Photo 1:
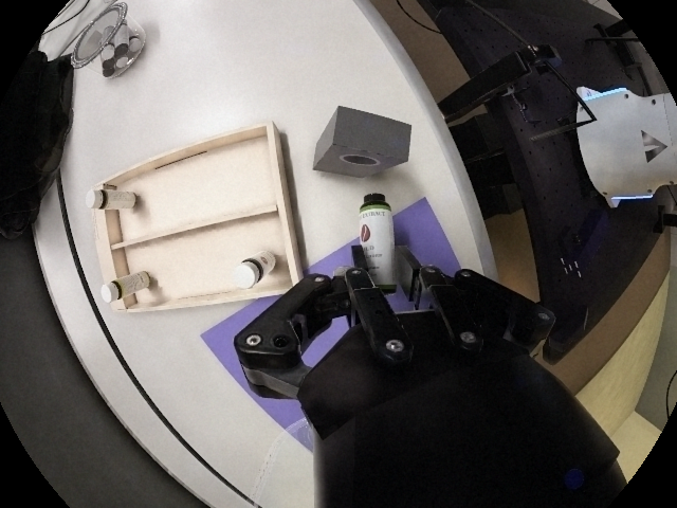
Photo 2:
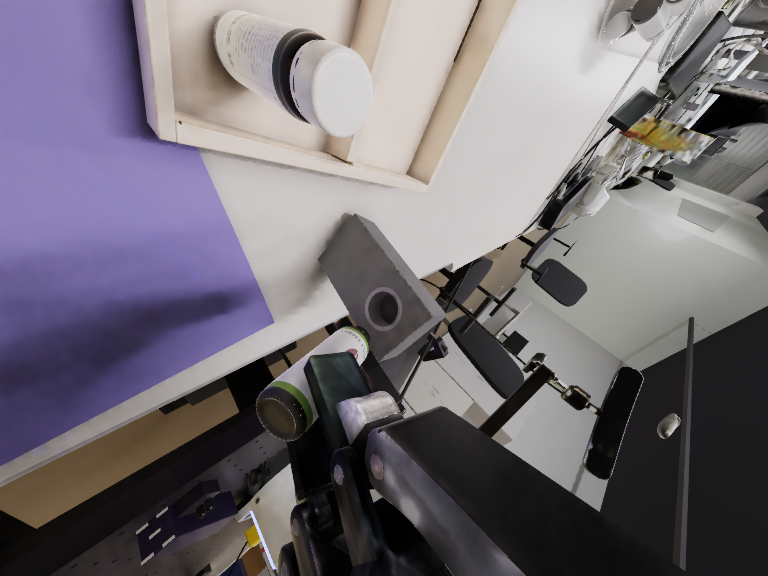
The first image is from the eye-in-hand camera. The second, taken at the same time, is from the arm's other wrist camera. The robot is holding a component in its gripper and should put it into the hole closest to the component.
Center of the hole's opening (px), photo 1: (359, 160)
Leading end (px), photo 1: (374, 197)
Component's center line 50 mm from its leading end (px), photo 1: (378, 265)
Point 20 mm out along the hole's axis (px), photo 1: (356, 185)
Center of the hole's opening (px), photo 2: (382, 308)
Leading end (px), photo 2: (358, 337)
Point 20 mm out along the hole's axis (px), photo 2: (366, 309)
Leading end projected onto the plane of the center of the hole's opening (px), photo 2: (383, 333)
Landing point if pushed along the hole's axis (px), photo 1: (379, 159)
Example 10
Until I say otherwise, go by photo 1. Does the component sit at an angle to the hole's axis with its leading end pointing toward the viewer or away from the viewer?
Away
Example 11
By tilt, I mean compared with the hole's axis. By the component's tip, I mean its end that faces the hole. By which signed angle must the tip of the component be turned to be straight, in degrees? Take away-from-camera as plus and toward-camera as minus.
-19°
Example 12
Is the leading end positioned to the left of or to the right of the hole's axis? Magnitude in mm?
Right, 14.6 mm
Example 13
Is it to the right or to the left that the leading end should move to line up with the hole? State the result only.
Left
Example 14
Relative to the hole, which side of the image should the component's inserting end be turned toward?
Right
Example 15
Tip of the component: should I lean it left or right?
Right.
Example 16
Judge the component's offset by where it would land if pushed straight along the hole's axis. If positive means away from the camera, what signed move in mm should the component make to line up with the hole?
+10.3 mm
